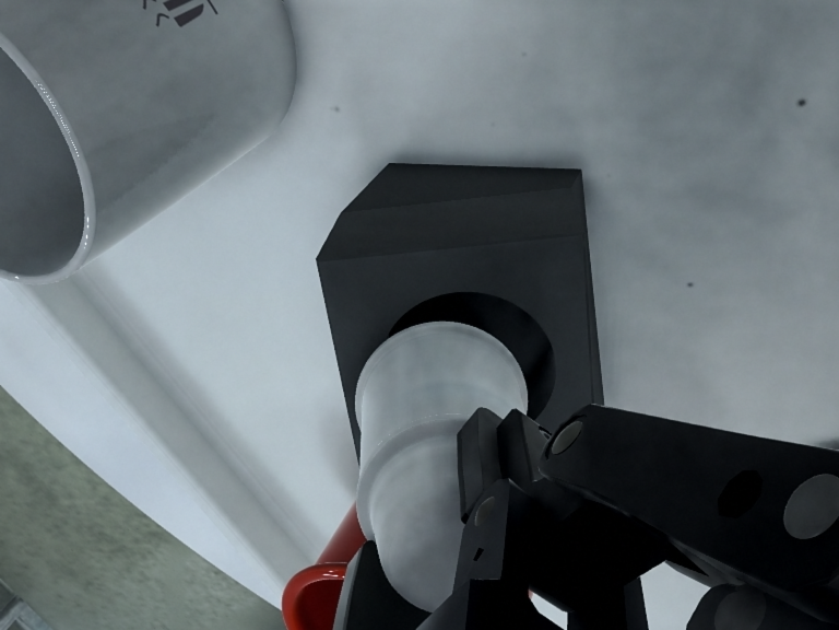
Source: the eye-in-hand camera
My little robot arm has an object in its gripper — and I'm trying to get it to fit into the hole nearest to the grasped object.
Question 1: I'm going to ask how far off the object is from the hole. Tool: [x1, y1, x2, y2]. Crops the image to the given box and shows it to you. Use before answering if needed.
[240, 170, 700, 630]
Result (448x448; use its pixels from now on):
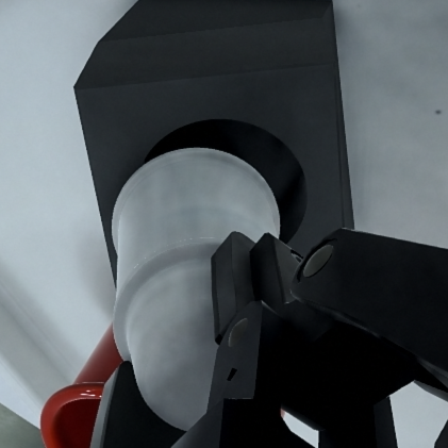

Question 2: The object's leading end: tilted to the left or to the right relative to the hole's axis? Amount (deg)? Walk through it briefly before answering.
Leading end at (195, 225)
50 mm back along its center line: (205, 326)
If it were straight, that would be at (182, 347)
The difference has a component of 21.5 px to the right
At about 4.64 px/mm, that's 21.5 / 4.64 = 4.6 mm
Its tail end leans asin(4.6 / 50) = 5° that way, so its leading end points to the left
So: Left, 5 degrees

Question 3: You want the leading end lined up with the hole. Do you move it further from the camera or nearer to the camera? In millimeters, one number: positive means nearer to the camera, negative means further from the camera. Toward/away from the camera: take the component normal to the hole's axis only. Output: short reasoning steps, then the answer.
Leading end at (195, 225), hole at (220, 197)
Gap along the axis ≈ 5.7 mm
Pushed straight in, it lands at (196, 214)
Its miss has a component of 19.3 px further from the camera
Scale that way ≈ 3.09 px/mm
Offset = 19.3 / 3.09 = 6.2 mm
So: 6.2

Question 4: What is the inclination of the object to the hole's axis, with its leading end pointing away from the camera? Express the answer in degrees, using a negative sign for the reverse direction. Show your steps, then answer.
Leading end at (195, 225)
50 mm back along its center line: (205, 326)
If it were straight, that would be at (182, 347)
The difference has a component of 21.2 px nearer to the camera
At about 3.66 px/mm, that's 21.2 / 3.66 = 5.8 mm
Its tail end leans asin(5.8 / 50) = 7° that way, so its leading end points further from the camera
So: 7

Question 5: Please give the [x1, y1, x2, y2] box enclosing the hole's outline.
[135, 119, 307, 268]

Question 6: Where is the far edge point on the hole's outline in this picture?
(214, 268)

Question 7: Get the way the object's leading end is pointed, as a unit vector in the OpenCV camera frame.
[-0.02, -0.33, 0.94]
